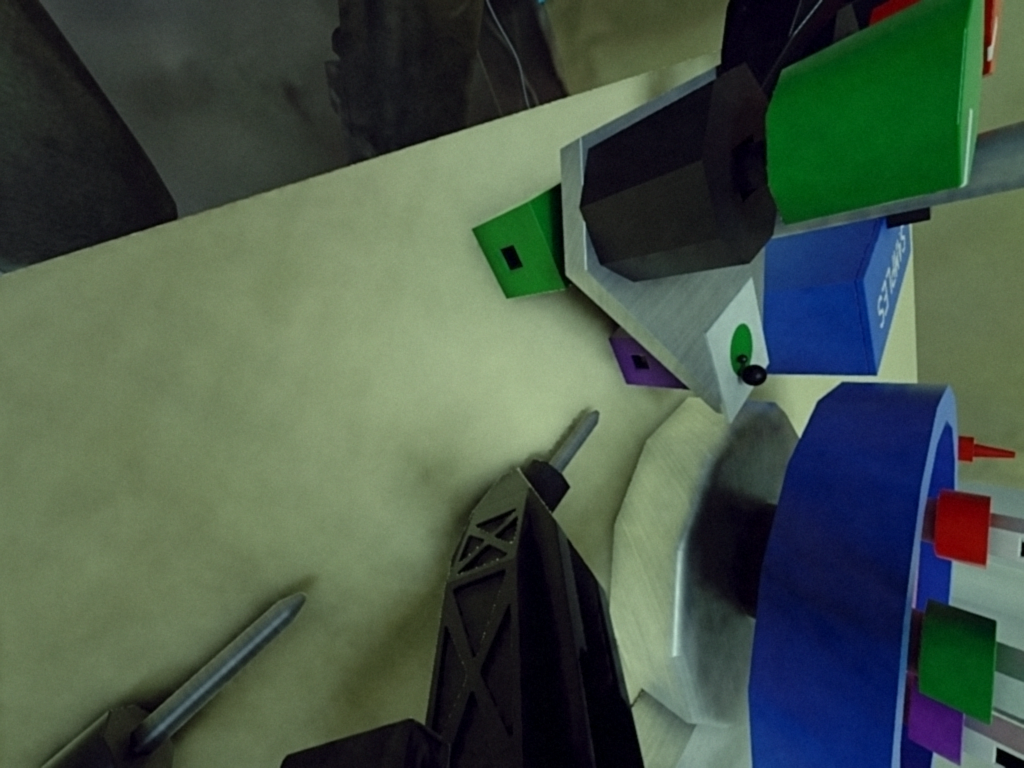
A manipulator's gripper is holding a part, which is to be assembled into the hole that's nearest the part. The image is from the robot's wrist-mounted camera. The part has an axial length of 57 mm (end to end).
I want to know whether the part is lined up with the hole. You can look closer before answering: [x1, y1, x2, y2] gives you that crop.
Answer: [500, 330, 680, 510]
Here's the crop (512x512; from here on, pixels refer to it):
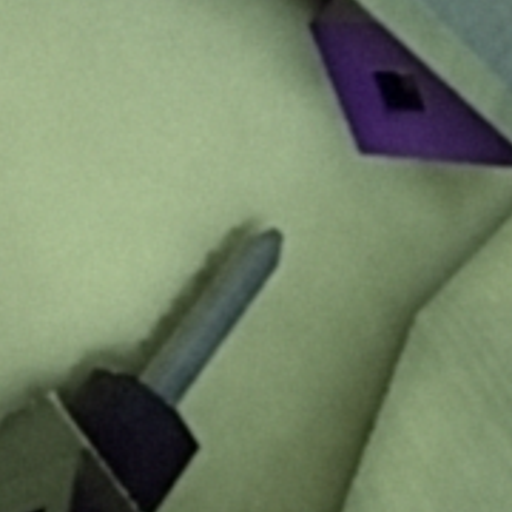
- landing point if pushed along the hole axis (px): [385, 112]
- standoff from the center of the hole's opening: 25.4 mm
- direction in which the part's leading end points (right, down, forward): [0.61, -0.64, 0.47]
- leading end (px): [277, 231]
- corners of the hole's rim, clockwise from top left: [368, 73], [411, 73], [426, 113], [384, 112]
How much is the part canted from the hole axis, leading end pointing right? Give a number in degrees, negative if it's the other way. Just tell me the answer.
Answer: -4.4
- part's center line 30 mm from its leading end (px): [139, 417]
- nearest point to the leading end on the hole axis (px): [287, 215]
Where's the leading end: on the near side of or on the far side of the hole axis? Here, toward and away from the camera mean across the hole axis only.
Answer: far side
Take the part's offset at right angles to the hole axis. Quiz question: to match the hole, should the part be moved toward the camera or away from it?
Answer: Toward it
